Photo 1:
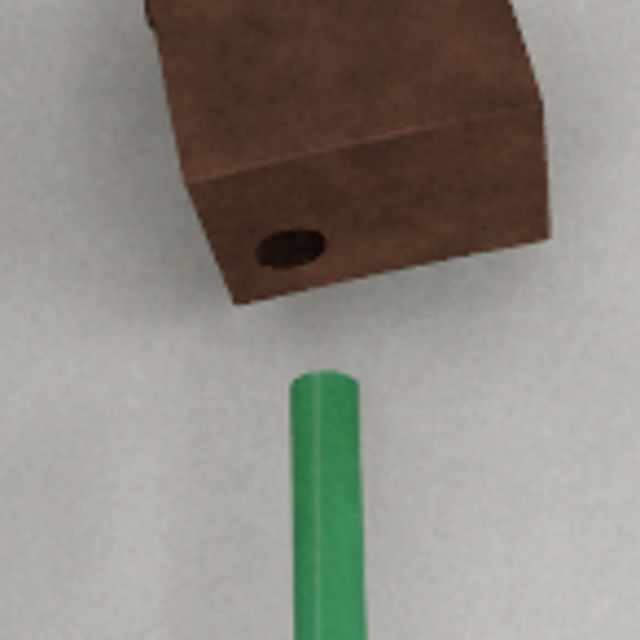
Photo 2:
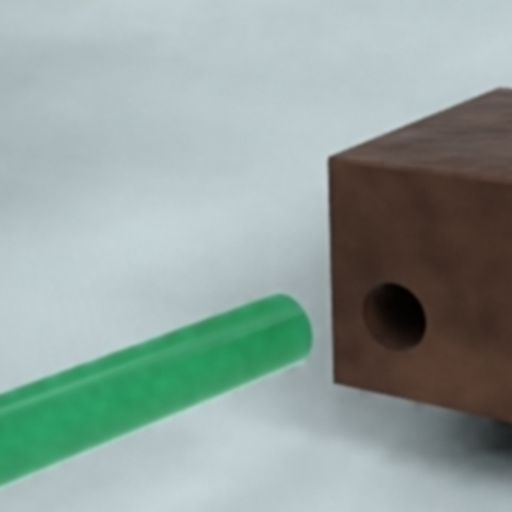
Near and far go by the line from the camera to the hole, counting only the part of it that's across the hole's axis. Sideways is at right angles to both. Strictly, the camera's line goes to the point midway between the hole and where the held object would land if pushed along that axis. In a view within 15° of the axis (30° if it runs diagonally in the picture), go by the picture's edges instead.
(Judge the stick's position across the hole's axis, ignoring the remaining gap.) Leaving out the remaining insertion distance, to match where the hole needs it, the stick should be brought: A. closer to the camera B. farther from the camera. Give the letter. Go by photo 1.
B
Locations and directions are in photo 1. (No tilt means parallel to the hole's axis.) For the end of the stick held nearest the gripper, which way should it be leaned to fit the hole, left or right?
right
